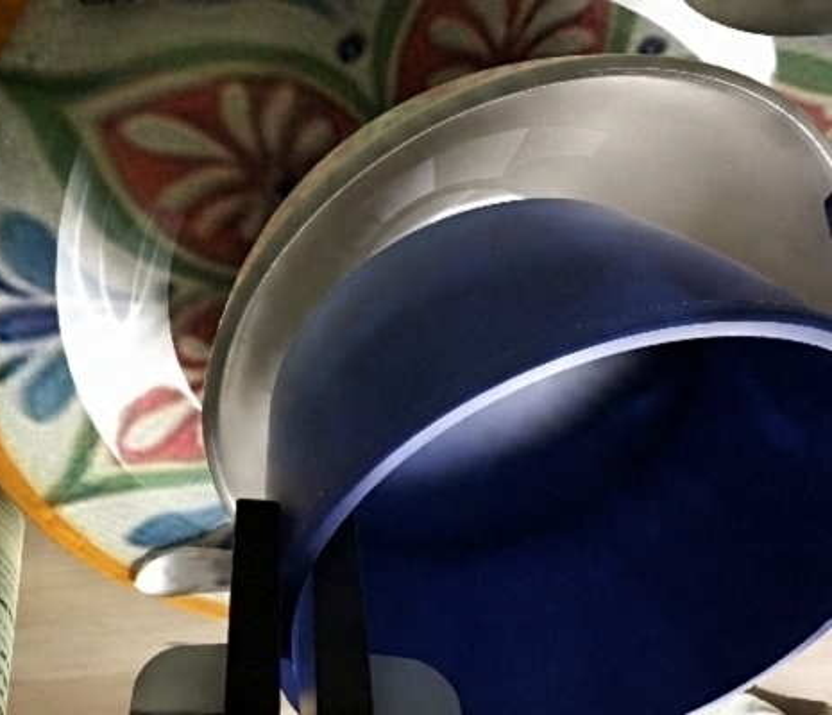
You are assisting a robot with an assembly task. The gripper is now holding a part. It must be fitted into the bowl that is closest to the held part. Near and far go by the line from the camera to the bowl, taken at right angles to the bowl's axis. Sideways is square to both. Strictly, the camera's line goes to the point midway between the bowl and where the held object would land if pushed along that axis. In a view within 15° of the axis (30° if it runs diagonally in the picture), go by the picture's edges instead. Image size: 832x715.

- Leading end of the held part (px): [486, 398]
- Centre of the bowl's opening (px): [529, 396]
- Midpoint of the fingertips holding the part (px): [290, 541]
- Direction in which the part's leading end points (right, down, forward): [-0.14, -0.59, 0.80]
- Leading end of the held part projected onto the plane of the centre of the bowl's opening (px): [481, 391]
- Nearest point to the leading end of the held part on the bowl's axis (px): [535, 404]
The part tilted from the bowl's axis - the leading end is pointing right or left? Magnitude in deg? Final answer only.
1.1 degrees right
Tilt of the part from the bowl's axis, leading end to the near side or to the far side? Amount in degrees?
0.3 degrees to the near side
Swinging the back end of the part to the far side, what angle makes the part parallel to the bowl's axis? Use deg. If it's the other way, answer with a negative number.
-0.3
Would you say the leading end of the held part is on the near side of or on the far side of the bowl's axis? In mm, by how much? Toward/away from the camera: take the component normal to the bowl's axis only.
9 mm to the near side
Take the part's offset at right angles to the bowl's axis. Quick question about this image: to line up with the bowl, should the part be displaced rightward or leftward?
It should be displaced rightward.
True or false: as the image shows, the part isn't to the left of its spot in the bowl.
False
